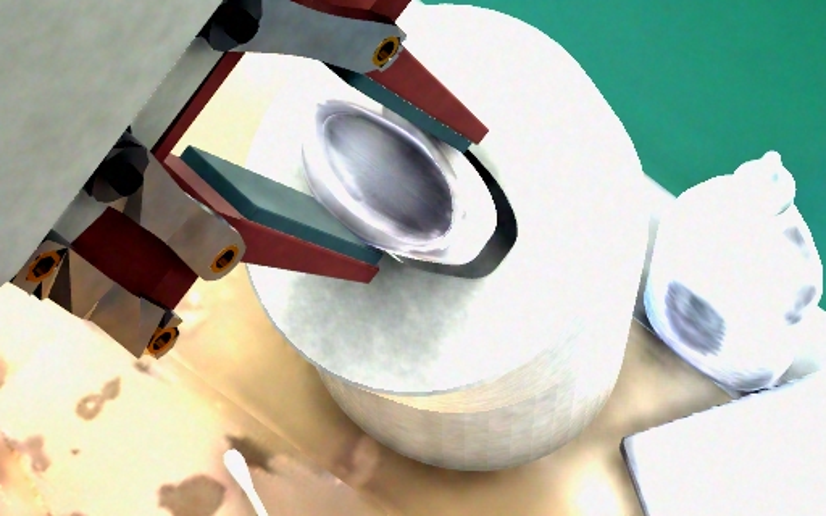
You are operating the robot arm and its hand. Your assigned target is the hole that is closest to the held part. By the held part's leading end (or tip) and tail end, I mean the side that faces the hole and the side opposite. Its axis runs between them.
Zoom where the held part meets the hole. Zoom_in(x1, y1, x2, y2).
zoom_in(200, 20, 610, 430)
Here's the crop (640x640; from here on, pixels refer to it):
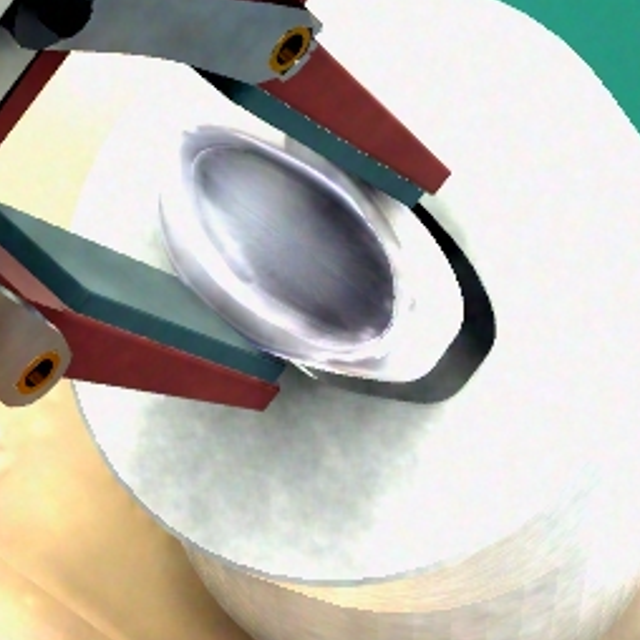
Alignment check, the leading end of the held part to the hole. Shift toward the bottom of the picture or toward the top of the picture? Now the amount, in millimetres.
Down, 1.1 mm
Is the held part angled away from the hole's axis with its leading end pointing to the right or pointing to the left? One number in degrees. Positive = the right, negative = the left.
5
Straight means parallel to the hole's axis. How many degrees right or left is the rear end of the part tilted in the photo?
5° left.
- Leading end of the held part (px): (321, 257)
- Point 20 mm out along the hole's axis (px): (299, 238)
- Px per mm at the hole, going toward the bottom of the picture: 6.8
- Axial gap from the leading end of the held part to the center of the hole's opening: 5.7 mm
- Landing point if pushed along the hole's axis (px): (335, 267)
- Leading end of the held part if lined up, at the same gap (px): (333, 263)
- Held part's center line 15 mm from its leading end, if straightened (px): (285, 229)
